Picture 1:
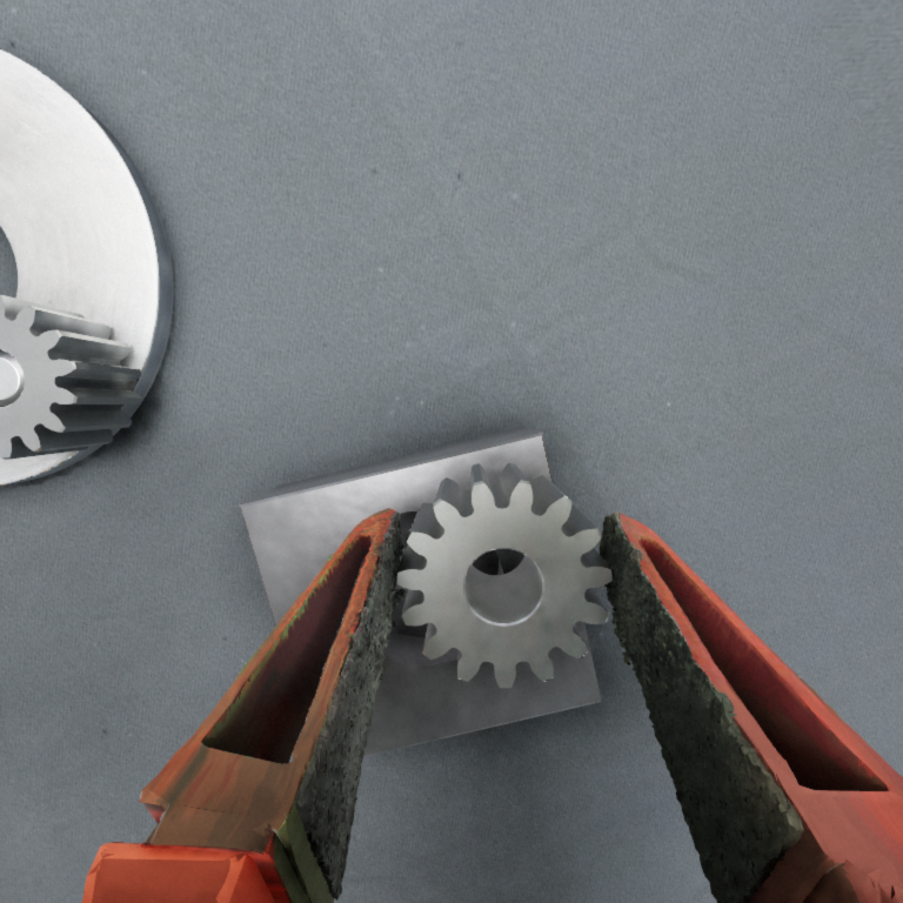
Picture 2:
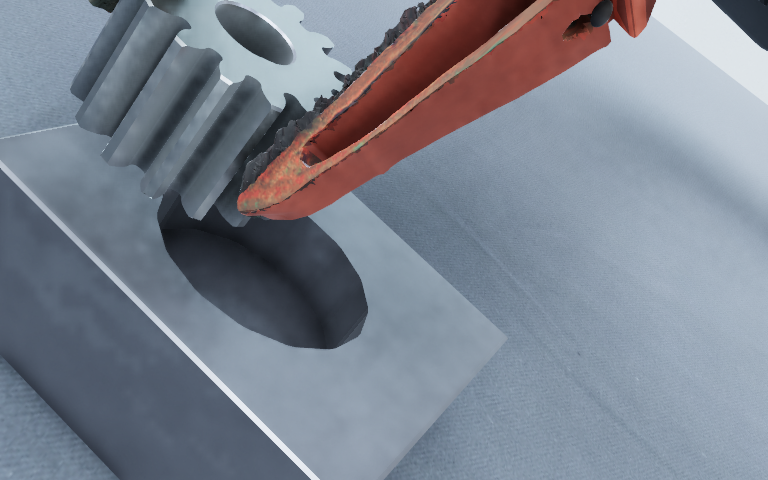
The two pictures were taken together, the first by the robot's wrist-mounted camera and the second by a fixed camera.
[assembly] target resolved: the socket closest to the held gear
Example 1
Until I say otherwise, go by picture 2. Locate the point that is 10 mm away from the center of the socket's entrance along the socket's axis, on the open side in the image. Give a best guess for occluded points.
(294, 221)
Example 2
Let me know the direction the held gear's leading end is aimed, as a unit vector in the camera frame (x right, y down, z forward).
[-0.59, 0.66, 0.47]
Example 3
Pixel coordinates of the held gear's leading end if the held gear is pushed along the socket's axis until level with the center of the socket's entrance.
(149, 194)
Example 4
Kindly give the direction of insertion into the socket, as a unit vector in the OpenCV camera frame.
[-0.56, 0.70, 0.45]
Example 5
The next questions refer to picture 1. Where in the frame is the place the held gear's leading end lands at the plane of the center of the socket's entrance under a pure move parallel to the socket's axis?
(489, 530)
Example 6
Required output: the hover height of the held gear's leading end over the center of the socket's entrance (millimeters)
13.6 mm
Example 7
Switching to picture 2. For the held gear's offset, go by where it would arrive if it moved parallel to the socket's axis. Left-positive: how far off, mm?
25.0 mm
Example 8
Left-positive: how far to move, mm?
-25.0 mm
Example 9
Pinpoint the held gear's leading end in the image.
(182, 139)
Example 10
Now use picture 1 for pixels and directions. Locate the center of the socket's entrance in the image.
(424, 589)
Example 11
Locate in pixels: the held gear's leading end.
(495, 545)
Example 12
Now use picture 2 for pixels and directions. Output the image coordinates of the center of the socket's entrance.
(268, 257)
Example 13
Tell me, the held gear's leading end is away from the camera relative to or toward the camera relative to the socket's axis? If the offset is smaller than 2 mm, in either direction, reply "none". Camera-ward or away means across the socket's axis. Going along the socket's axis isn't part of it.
toward
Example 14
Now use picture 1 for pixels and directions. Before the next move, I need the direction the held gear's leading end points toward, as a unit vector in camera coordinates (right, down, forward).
[0.04, -0.11, 0.99]
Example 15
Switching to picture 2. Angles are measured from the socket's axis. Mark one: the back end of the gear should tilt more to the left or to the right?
left
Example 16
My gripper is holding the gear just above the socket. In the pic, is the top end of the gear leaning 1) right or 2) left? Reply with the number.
1
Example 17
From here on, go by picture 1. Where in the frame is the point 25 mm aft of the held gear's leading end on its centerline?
(503, 586)
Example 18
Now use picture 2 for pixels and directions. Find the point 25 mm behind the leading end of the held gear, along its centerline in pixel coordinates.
(255, 33)
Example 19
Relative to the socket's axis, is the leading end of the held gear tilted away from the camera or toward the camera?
away
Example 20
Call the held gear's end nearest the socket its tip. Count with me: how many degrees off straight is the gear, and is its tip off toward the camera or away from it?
2 degrees, away from the camera.
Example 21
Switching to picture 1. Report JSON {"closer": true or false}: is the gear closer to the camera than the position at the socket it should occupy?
{"closer": true}
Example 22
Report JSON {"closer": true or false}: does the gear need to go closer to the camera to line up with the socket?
{"closer": false}
